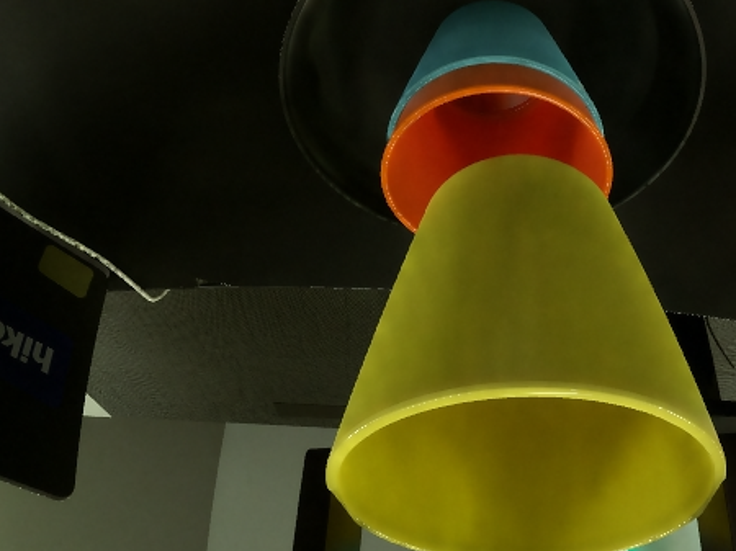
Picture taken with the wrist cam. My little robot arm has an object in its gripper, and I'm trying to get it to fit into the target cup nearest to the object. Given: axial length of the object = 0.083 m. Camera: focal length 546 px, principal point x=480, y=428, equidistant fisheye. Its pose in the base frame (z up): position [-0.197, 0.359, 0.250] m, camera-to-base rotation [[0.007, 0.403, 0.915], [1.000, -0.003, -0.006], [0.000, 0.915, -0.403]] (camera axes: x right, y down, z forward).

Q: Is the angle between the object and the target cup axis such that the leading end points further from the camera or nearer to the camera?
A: Further

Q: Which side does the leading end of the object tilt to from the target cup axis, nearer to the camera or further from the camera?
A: Further

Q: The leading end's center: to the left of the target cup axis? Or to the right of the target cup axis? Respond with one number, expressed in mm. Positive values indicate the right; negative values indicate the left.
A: 6.0

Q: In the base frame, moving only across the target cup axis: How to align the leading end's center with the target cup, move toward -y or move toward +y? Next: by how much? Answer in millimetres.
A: 5.5 mm -y

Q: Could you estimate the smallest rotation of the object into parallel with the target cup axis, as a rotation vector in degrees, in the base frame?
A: [-1, 8, 0]

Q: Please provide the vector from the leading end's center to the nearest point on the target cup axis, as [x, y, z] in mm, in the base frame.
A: [8.4, -5.5, 0.0]

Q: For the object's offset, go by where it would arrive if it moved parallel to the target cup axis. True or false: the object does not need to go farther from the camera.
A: False
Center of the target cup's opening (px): x=497, y=182
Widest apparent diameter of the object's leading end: 190 px
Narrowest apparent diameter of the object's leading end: 147 px
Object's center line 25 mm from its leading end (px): x=521, y=292
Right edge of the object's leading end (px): x=613, y=233
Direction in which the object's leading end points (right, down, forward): [0.02, -0.85, 0.52]
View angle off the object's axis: 38°
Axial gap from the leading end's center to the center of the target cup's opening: 32.4 mm
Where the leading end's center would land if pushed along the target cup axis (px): x=514, y=164
